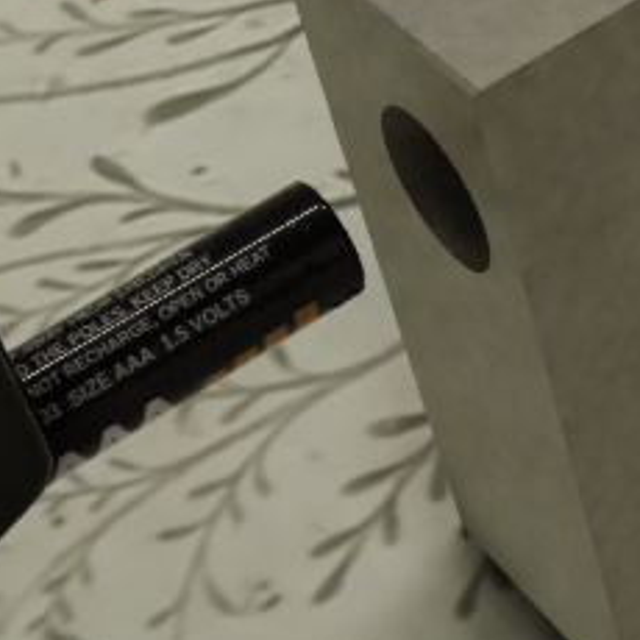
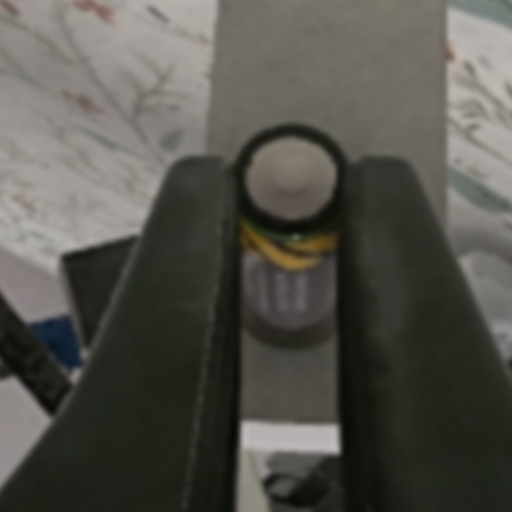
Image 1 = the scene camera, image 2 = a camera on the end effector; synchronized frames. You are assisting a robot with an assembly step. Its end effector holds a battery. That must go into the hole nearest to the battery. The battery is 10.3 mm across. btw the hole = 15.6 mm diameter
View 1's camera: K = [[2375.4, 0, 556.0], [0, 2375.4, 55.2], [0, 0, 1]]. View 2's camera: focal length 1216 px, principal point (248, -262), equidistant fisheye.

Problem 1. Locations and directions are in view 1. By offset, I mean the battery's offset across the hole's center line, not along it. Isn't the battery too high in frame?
Yes
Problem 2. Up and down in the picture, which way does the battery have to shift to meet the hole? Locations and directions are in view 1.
Down
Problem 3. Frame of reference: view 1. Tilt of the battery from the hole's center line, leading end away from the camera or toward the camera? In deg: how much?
0°
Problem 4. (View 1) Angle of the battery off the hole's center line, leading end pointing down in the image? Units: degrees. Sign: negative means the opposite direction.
0
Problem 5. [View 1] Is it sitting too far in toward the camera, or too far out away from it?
Too far in toward the camera
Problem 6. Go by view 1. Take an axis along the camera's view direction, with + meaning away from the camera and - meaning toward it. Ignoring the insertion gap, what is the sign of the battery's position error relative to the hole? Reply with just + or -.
-
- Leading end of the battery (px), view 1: (335, 232)
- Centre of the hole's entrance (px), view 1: (434, 189)
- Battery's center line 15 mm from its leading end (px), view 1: (172, 331)
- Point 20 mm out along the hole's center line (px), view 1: (223, 316)
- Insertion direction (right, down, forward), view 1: [0.81, -0.47, 0.35]
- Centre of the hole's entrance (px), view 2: (292, 290)
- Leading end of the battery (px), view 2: (291, 287)
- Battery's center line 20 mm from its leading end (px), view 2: (291, 245)
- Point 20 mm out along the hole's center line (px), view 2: (292, 253)
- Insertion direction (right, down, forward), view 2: [0.03, 0.61, 0.79]
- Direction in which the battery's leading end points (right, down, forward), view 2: [0.03, 0.62, 0.78]
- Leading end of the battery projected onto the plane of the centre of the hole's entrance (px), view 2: (291, 302)
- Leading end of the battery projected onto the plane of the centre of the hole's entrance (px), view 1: (431, 175)
